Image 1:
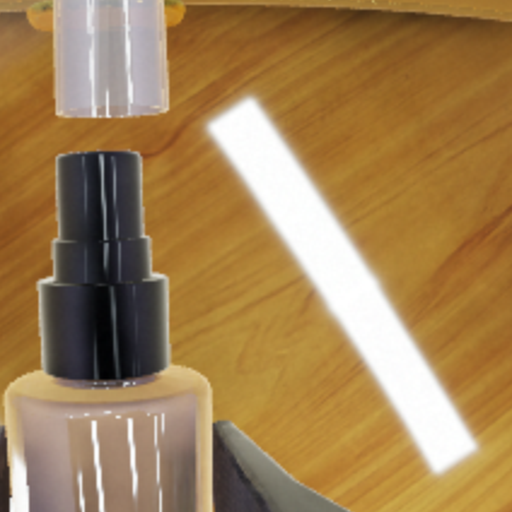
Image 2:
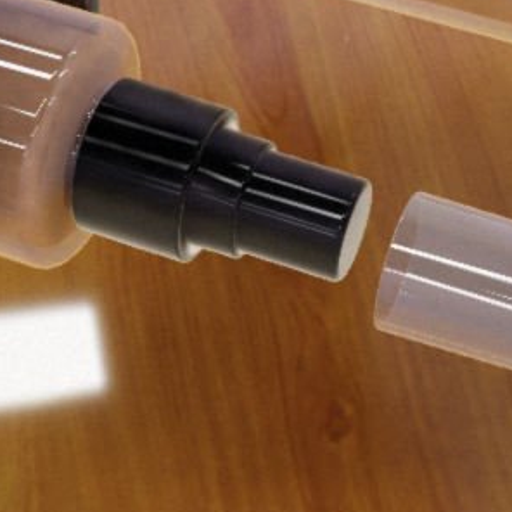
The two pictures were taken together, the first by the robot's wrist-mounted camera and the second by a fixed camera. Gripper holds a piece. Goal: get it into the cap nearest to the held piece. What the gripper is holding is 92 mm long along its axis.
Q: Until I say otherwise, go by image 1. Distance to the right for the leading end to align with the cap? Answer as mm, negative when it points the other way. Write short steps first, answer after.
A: Leading end at [97, 153], cap at [112, 111]
Gap along the axis ≈ 7.2 mm
Pushed straight in, it lands at [96, 112]
Its miss has a component of 15.9 px to the left
Scale that way ≈ 5.84 px/mm
Offset = 15.9 / 5.84 = 2.7 mm
So: 2.7
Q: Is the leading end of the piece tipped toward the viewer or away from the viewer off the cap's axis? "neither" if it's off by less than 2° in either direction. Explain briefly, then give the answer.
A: If it were straight, the piece would be seen about 87° from end-on
It's seen about 86° from end-on
Its tail end leans 87 - 86 = 1° toward the viewer, so its leading end points away from the viewer
So: neither
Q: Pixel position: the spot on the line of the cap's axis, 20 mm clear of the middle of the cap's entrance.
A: [116, 226]
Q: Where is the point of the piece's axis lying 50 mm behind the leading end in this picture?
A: [109, 434]
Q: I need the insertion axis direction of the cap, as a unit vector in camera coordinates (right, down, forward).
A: [-0.03, -0.98, -0.20]
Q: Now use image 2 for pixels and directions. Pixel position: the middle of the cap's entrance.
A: [398, 260]
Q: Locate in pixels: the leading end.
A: [355, 232]
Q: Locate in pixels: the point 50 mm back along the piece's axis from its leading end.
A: [26, 128]
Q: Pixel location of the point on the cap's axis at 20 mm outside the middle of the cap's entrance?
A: [260, 218]
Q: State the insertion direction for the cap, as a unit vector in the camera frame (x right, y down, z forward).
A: [0.93, 0.29, -0.22]
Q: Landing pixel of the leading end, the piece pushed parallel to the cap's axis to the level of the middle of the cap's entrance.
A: [405, 247]
